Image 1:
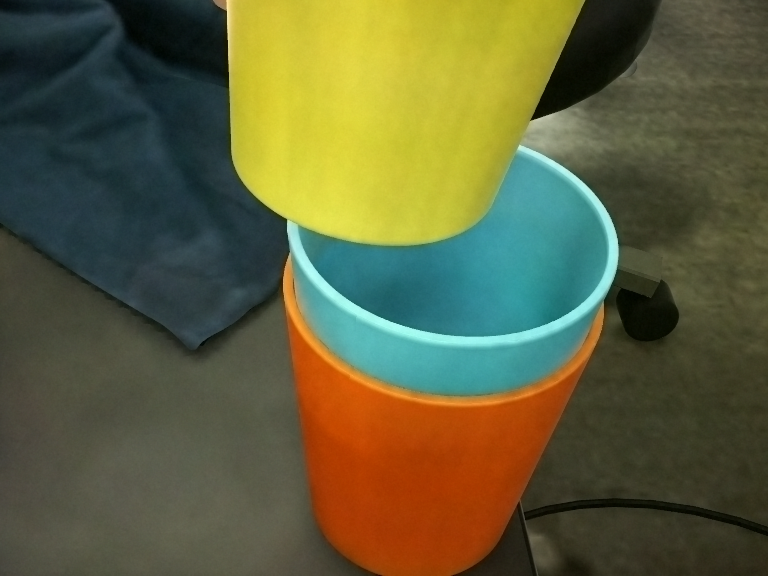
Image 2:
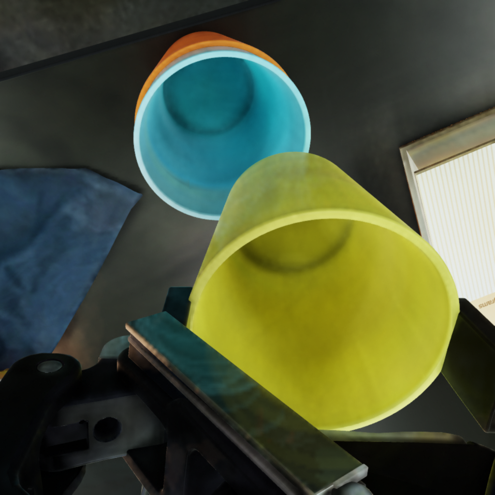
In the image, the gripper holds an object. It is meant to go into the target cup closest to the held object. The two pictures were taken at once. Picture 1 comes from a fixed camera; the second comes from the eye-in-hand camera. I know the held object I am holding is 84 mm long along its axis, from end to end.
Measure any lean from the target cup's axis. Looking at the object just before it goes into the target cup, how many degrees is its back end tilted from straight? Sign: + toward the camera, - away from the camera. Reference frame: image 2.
+6°

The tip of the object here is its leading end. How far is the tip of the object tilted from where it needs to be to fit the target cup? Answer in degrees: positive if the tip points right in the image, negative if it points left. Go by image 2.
+5°

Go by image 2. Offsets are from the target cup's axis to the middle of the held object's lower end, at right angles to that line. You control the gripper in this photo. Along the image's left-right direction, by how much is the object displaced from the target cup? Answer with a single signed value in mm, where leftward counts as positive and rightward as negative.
-16.4 mm

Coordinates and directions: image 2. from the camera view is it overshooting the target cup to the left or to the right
to the right

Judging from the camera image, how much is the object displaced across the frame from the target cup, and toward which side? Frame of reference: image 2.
16.4 mm toward the right

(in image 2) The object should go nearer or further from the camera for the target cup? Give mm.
Nearer, 27.7 mm.

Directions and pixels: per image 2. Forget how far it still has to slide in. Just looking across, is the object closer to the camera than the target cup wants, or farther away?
farther away

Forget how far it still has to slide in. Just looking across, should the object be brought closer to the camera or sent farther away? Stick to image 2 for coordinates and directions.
closer
